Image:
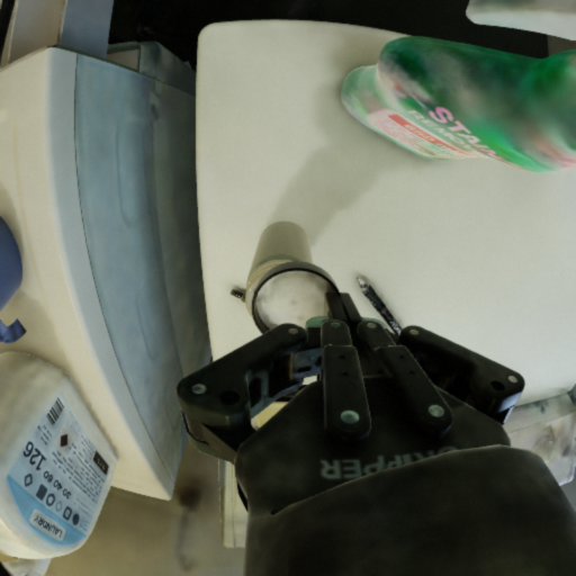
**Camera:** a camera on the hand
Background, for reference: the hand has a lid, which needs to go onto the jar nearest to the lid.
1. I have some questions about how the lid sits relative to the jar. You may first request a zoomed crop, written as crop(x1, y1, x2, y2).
crop(210, 210, 400, 400)
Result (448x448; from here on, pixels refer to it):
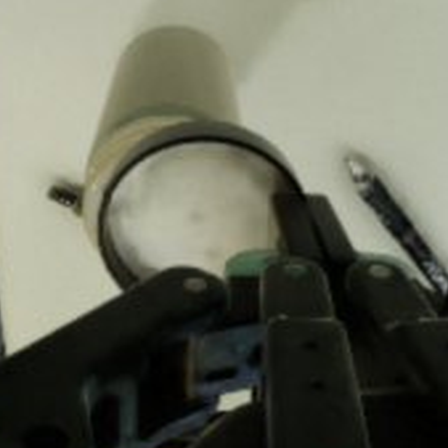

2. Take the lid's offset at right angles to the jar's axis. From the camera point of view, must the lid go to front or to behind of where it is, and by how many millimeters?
To behind, 3 mm

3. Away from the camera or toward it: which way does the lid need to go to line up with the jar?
away

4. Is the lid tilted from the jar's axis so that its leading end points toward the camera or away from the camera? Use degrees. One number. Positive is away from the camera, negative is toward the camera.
6

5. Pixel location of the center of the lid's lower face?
(203, 214)

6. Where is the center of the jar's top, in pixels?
(165, 218)

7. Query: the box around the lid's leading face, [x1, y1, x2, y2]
[102, 119, 303, 298]

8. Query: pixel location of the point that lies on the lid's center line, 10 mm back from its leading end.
(204, 231)

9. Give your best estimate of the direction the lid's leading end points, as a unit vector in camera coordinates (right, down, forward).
[0.00, -0.38, 0.93]

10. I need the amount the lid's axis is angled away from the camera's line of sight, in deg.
25 deg

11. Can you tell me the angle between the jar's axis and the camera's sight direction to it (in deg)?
31 deg

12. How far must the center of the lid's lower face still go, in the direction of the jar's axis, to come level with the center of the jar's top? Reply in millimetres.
3 mm

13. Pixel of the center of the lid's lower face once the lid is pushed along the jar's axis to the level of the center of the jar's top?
(203, 208)
